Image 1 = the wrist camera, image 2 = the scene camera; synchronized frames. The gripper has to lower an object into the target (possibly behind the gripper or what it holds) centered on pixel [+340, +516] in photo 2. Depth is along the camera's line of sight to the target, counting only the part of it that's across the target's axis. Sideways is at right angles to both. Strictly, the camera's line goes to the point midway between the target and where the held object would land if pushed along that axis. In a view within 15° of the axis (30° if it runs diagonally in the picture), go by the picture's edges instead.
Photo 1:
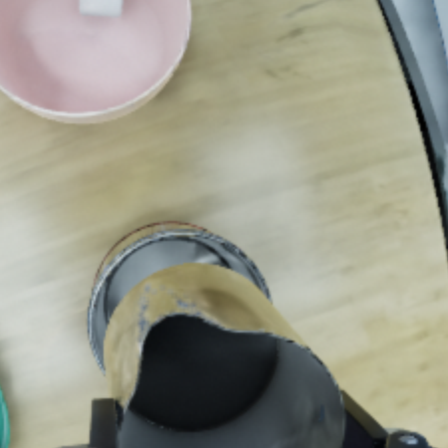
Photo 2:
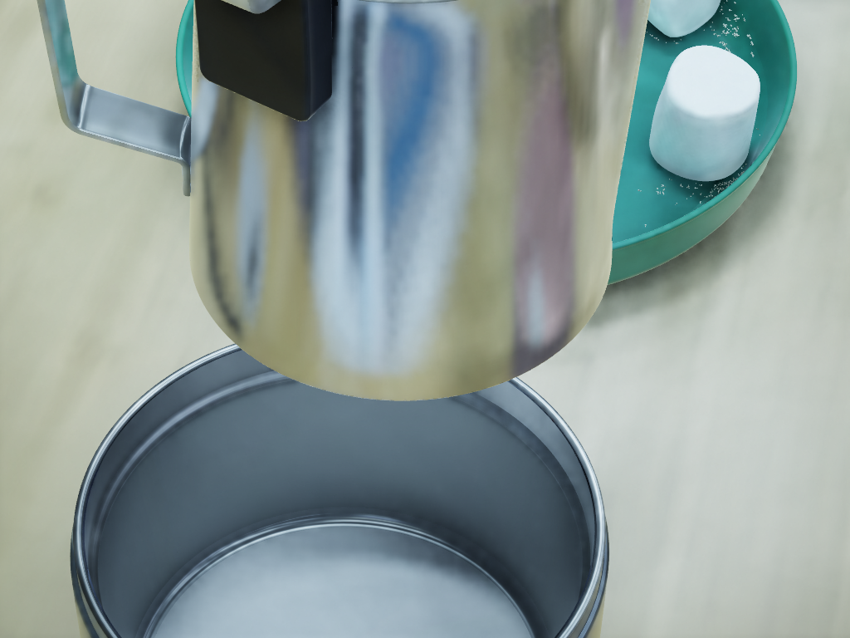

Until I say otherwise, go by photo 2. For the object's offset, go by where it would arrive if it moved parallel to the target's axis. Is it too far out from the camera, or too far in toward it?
Too far in toward the camera, 1.0 mm.
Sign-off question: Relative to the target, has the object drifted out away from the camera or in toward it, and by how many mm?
In toward the camera, 1.0 mm
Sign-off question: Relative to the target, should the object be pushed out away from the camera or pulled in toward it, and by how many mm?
Out away from the camera, 1.0 mm
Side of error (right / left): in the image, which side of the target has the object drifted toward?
Right
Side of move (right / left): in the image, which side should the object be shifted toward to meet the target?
Left
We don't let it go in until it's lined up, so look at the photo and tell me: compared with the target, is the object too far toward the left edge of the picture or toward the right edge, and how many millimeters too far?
Toward the right edge, 12.1 mm
